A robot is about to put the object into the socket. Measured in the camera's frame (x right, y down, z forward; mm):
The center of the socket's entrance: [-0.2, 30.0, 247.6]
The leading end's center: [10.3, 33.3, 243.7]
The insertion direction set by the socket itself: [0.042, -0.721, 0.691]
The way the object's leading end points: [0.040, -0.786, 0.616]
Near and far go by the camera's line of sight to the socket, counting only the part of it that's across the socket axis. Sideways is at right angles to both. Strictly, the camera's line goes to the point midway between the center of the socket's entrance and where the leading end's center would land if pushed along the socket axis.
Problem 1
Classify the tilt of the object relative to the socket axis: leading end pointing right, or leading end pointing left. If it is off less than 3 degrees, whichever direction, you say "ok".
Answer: ok

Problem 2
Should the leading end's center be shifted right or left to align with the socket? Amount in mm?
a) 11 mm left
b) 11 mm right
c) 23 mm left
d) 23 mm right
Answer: a

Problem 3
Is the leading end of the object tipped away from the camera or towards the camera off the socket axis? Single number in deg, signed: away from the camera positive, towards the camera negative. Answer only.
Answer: -6

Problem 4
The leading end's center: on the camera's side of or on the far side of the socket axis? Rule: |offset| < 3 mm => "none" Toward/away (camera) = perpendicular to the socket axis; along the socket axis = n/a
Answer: none
